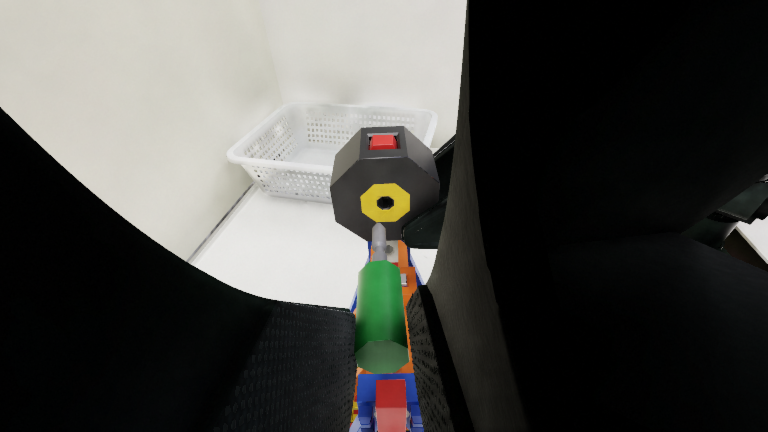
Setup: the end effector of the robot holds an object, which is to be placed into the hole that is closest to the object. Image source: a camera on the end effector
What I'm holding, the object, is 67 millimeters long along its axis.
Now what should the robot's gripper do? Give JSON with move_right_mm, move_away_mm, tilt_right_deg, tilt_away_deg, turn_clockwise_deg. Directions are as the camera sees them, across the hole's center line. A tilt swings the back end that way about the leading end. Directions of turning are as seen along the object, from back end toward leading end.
{"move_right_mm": 3.4, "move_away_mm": -6.2, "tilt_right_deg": 0, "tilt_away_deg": 9, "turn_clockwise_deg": 0}

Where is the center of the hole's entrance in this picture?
(385, 203)

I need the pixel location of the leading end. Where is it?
(378, 225)

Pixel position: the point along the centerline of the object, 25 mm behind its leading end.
(379, 261)

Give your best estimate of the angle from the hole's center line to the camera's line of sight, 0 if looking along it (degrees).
39

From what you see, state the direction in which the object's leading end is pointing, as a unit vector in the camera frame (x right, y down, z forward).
[-0.03, -0.53, 0.85]

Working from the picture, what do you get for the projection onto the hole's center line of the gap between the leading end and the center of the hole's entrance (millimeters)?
7.7

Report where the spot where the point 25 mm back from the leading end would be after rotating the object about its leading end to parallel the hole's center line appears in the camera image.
(379, 268)

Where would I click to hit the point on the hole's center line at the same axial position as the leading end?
(386, 214)

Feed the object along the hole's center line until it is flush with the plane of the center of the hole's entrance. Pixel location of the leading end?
(378, 214)
